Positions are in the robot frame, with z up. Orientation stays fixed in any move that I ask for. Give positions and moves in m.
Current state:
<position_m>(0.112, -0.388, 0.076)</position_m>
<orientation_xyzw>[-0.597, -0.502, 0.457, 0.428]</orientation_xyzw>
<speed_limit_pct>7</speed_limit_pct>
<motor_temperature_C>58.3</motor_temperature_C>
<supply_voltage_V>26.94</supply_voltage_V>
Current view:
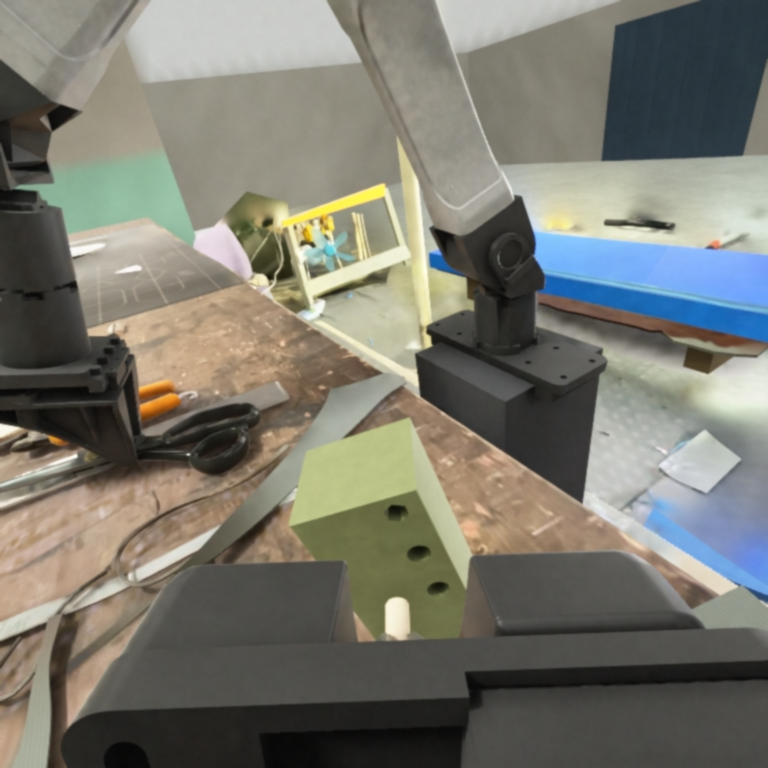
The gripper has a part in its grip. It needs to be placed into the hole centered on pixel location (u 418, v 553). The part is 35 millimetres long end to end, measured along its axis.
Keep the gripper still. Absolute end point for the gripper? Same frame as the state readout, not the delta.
(0.112, -0.388, 0.076)
